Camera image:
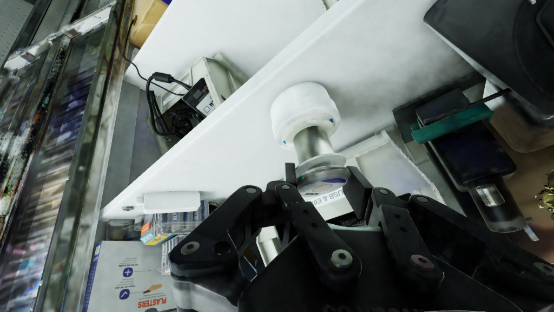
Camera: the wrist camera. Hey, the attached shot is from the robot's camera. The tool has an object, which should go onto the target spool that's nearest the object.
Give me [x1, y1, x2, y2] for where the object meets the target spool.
[250, 120, 360, 230]
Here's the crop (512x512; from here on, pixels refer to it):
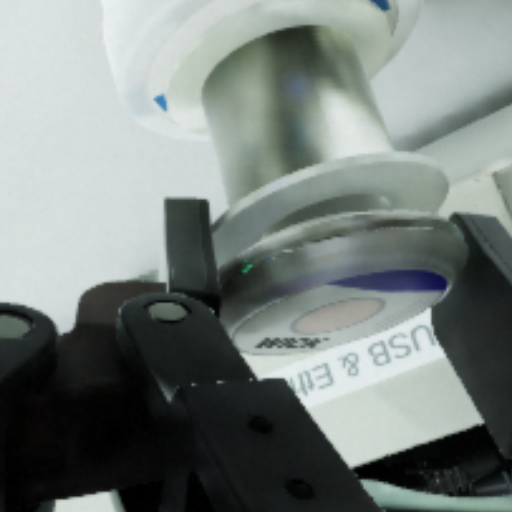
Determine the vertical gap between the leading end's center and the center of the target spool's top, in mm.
5
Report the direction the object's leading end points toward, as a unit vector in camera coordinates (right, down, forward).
[-0.20, -0.87, 0.46]
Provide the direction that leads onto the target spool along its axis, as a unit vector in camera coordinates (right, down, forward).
[-0.20, -0.87, 0.46]
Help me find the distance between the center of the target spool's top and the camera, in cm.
17.3 cm
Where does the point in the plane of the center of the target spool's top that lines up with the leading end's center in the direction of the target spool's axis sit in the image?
(307, 220)
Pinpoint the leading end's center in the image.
(316, 250)
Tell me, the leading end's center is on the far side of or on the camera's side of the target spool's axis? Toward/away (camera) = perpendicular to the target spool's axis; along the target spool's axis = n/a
camera's side
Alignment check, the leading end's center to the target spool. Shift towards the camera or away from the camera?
away
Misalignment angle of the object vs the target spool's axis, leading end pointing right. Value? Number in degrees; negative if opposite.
0.4
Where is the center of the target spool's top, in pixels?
(326, 228)
